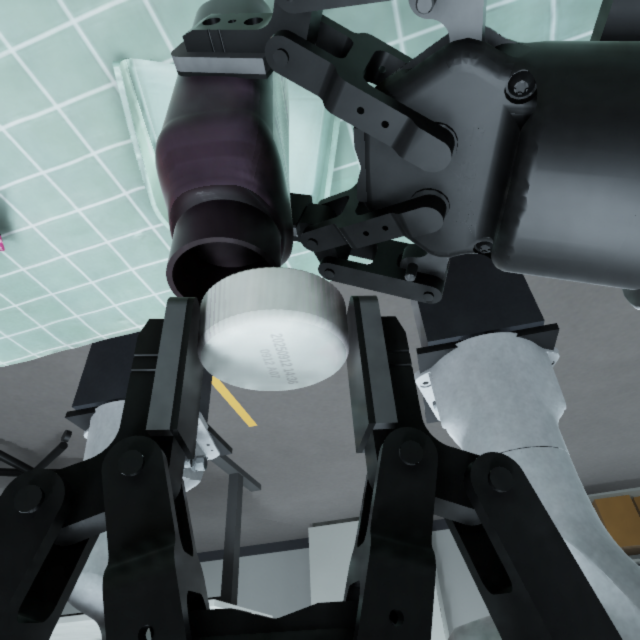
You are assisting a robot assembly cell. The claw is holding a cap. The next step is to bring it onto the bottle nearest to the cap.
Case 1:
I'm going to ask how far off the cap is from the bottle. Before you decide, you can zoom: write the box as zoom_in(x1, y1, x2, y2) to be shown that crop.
zoom_in(80, 110, 440, 470)
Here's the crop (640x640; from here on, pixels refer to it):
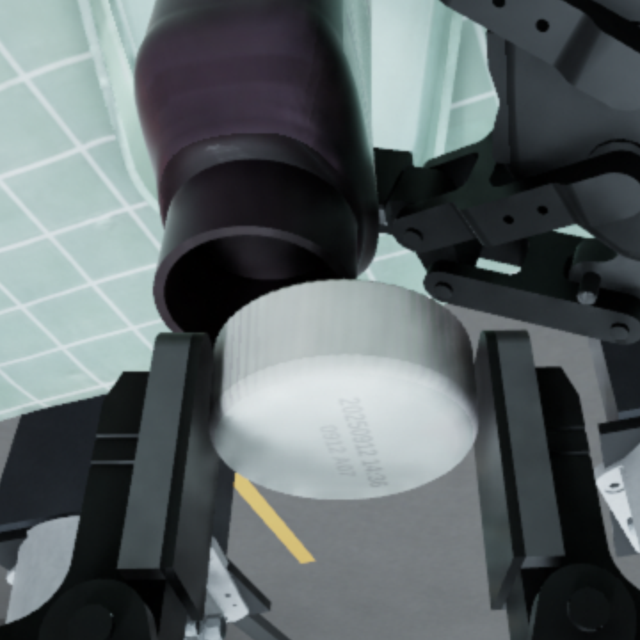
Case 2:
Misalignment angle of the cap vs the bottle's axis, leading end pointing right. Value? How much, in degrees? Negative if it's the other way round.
-1
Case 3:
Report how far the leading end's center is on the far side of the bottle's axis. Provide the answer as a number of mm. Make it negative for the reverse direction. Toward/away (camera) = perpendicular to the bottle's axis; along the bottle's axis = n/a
-3.1
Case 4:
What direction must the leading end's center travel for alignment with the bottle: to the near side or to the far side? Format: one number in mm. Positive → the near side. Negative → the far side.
-3.1
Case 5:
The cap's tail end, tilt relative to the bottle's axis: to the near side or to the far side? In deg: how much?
Far side, 5°
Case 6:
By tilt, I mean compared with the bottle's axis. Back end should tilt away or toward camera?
toward
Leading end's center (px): [345, 360]
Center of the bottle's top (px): [256, 303]
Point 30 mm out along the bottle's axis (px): [241, 447]
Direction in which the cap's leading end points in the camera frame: [-0.07, -0.83, 0.55]
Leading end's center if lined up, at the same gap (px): [250, 366]
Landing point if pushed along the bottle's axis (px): [345, 297]
